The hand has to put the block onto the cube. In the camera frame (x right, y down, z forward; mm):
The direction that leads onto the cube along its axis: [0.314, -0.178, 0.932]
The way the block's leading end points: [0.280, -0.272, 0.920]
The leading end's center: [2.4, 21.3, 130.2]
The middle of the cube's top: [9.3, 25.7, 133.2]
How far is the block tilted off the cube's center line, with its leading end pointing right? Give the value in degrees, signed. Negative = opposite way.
-2
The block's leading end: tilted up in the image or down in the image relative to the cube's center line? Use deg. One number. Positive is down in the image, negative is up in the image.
-5
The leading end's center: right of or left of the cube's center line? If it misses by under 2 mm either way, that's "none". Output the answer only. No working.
Left
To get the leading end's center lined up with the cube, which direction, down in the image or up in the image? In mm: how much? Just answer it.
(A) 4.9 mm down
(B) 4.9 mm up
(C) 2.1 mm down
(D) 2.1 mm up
A
